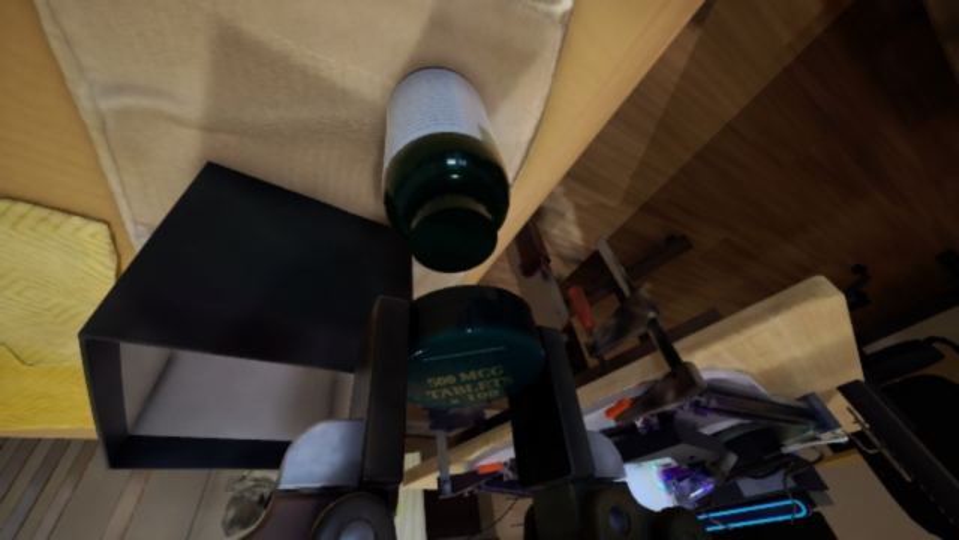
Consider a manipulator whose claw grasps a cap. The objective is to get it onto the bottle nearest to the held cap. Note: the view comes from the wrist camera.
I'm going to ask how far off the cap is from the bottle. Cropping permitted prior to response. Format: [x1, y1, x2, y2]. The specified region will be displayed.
[330, 100, 610, 380]
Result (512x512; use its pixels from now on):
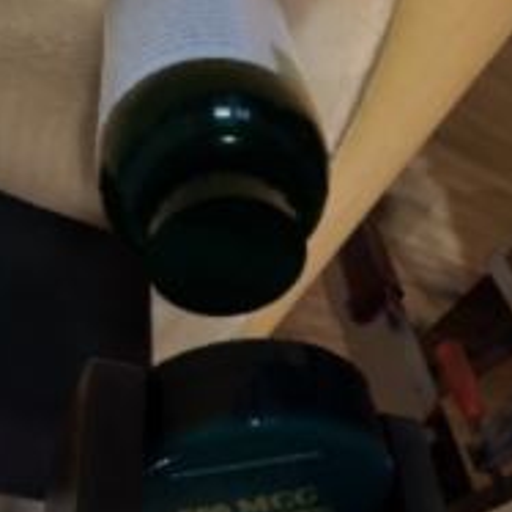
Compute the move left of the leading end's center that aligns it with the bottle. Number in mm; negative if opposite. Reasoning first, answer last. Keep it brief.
Leading end at [242, 422], bottle at [227, 262]
Gap along the axis ≈ 35.0 mm
Pushed straight on, it lands at [222, 265]
Its miss has a component of 5.6 px left
Scale that way ≈ 5.31 px/mm
Offset = 5.6 / 5.31 = 1.1 mm
Final answer: -1.1
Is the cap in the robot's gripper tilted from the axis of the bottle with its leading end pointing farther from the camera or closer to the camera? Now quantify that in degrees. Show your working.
If it were straight, the cap would be seen about 57° from end-on
It's seen about 57° from end-on
Its tail end leans 57 - 57 = 0°
Final answer: 0 degrees
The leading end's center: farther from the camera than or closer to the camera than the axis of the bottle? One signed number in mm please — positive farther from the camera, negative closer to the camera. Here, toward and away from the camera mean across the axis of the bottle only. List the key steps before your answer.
Leading end at [242, 422], bottle at [227, 262]
Gap along the axis ≈ 35.0 mm
Pushed straight on, it lands at [222, 265]
Its miss has a component of 2.3 px farther from the camera
Scale that way ≈ 3.92 px/mm
Offset = 2.3 / 3.92 = 0.6 mm
Final answer: 0.6
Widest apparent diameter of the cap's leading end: 266 px
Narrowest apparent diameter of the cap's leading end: 149 px
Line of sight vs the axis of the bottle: 43 degrees
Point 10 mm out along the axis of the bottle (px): [233, 300]
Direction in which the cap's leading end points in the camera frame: [-0.14, -0.72, 0.68]
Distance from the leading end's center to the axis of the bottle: 1.2 mm
